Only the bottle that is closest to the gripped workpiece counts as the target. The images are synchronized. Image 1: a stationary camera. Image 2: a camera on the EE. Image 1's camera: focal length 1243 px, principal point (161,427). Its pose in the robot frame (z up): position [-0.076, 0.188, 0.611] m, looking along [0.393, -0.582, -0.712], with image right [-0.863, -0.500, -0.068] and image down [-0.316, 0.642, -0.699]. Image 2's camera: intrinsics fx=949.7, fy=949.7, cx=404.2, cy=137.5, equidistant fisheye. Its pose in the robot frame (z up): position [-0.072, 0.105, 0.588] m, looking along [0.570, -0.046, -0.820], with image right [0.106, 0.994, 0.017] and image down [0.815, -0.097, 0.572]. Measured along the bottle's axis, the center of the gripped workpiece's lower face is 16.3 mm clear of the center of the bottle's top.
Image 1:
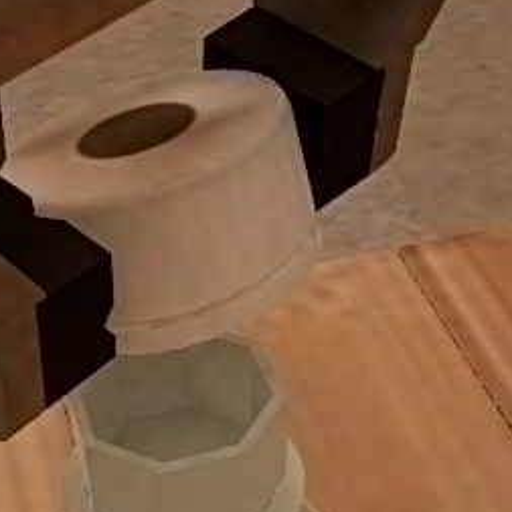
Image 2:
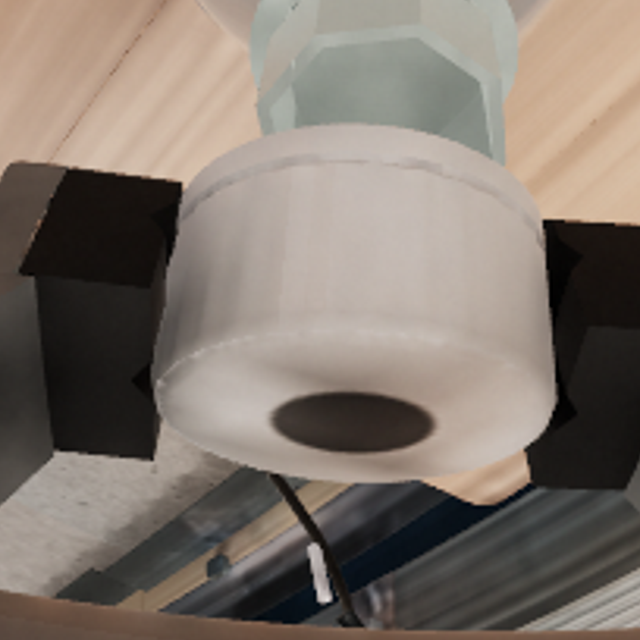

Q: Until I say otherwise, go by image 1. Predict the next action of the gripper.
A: Tilt the gripped workpiece's back end 11.5° to the right and 11.1° toward the viewer, pivoting on its leading end. Shift the gripped workpiece 1.8 mm to the left and 1.2 mm toward the viewer. Then guide it straight on.
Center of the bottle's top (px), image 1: (173,390)
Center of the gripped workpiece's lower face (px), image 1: (180,275)
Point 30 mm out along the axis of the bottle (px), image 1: (155,178)
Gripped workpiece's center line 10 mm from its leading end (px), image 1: (155,194)
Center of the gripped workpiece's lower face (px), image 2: (359,237)
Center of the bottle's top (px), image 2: (383,136)
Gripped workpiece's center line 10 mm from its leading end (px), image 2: (355,340)
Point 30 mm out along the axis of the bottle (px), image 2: (383,360)
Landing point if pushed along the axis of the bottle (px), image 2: (362,130)
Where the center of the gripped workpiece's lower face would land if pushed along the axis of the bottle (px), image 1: (188,382)

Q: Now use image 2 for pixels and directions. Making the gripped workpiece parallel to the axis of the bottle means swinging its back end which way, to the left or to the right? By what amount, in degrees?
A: 0.8° right

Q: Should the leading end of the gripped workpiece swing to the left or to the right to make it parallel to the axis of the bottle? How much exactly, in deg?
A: 0.8° left
